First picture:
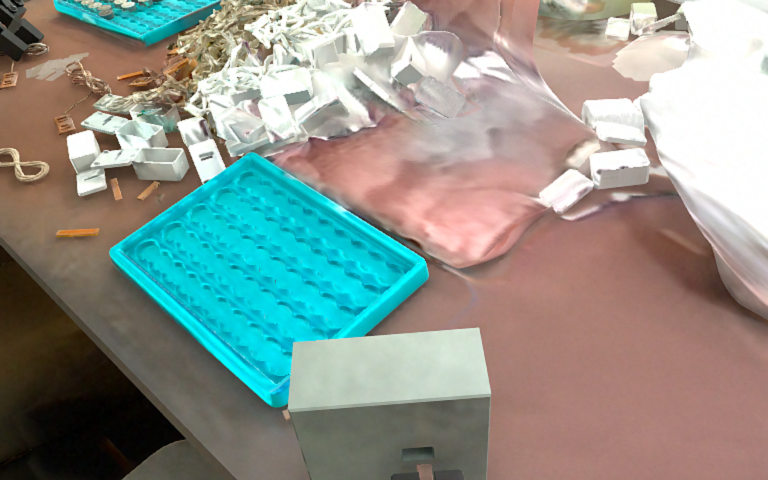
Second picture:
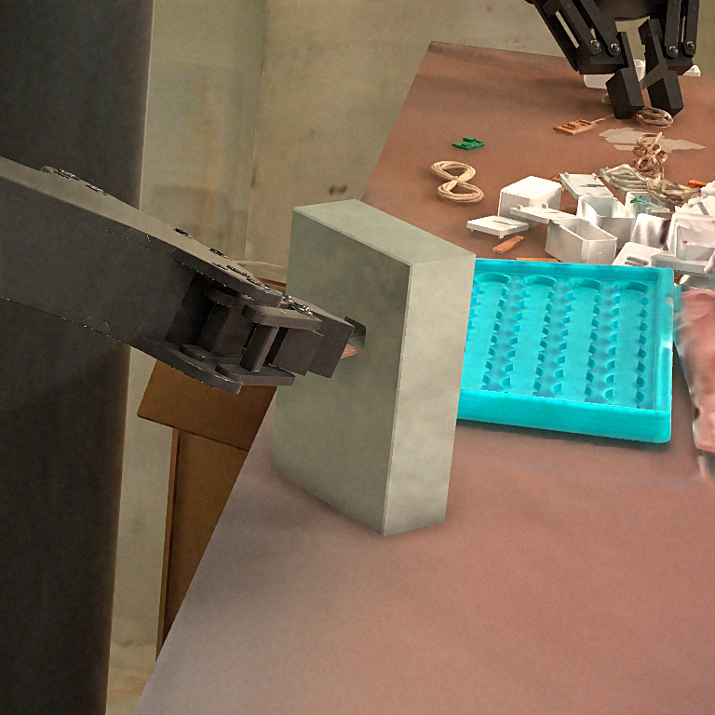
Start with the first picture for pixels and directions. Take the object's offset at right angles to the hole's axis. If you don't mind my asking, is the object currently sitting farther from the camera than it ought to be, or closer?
farther
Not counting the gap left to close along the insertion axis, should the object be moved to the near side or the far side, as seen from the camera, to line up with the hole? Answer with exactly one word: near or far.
near
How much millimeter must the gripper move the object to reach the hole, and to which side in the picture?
1.5 mm to the left
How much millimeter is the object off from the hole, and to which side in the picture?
1.5 mm to the right
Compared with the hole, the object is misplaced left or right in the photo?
Right
